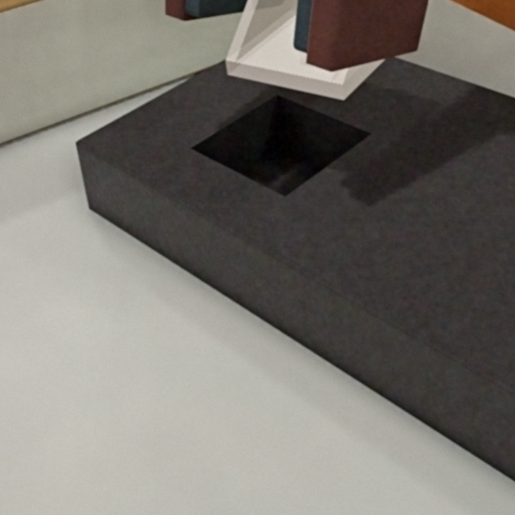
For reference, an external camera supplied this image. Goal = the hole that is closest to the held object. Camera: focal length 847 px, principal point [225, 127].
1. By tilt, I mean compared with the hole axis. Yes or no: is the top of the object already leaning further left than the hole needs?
yes
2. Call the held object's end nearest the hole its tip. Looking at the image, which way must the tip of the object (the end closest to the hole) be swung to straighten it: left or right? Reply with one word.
left
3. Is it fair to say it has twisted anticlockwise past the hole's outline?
Yes
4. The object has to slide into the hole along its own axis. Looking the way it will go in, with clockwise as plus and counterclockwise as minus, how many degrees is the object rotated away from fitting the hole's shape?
-9°
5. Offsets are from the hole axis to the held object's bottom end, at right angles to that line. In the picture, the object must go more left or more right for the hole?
More left
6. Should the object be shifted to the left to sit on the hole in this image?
Yes
